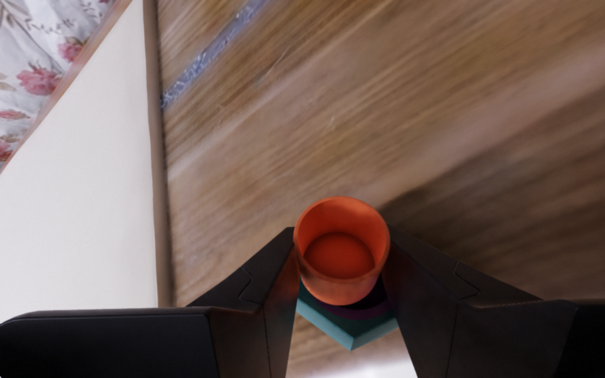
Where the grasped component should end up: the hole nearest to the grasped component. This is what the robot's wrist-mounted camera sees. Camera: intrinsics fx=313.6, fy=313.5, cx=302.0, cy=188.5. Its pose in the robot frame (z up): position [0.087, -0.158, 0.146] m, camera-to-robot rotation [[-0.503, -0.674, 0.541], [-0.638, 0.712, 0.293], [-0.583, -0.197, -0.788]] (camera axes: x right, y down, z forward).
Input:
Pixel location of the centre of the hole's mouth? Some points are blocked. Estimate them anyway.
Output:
x=354, y=265
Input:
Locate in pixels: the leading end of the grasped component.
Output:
x=338, y=266
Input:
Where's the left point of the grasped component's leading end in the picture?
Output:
x=299, y=260
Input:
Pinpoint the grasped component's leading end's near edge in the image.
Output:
x=333, y=305
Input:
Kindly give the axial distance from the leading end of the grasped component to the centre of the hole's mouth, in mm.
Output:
1.6
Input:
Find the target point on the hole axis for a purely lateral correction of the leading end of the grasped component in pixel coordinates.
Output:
x=354, y=263
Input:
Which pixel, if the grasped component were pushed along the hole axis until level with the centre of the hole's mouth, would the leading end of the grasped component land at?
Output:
x=337, y=267
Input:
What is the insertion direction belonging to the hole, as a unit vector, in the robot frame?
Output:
[0.00, 0.61, -0.79]
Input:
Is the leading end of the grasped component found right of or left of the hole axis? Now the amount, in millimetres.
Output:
5.7 mm left
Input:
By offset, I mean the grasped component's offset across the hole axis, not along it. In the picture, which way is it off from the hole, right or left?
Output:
left
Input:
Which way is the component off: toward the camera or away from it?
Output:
Toward the camera, 1.9 mm.
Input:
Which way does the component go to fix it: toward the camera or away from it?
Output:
Away from the camera, 1.9 mm.
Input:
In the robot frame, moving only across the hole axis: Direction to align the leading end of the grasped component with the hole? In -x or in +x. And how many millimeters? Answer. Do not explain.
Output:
2.3 mm -x
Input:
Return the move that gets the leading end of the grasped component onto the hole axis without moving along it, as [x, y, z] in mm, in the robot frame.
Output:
[-2.3, -4.4, -3.4]
